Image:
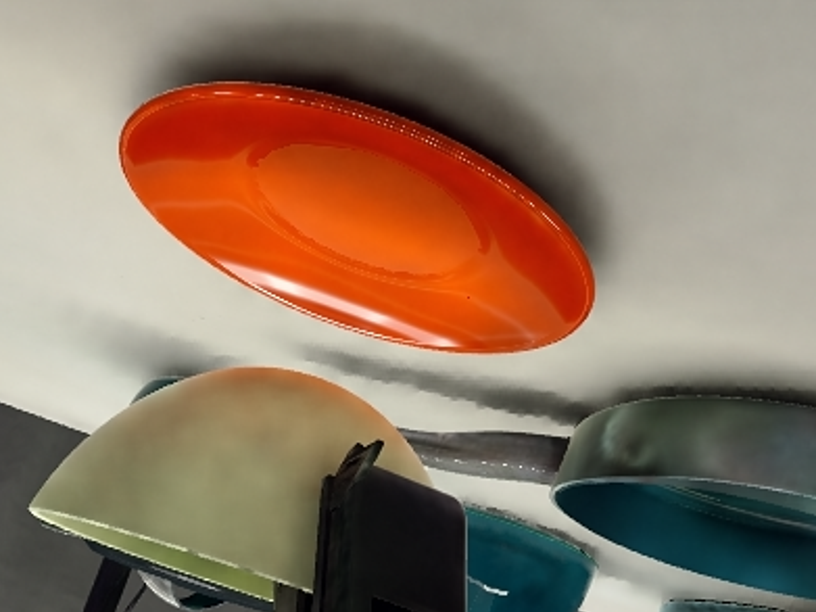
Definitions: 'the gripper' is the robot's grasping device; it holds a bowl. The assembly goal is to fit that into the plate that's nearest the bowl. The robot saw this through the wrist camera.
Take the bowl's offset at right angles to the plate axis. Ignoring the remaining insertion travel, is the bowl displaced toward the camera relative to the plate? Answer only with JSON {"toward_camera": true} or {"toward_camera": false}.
{"toward_camera": true}
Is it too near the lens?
Yes
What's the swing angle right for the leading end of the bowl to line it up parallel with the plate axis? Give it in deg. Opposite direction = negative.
1
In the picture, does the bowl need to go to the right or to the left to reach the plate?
It needs to go to the left.
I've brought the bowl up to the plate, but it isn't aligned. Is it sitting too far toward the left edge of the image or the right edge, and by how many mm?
The right edge, 0.8 mm
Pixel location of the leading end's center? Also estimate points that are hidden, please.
(316, 389)
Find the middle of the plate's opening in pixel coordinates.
(361, 252)
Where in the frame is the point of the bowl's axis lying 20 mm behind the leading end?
(283, 484)
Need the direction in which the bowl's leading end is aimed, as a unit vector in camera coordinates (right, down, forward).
[0.30, -0.93, 0.19]
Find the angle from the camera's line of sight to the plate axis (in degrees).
66
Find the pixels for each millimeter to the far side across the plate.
2.0
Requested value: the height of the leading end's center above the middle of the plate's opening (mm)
32.5
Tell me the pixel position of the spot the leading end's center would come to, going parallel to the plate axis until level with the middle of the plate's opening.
(368, 243)
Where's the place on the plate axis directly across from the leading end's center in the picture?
(310, 394)
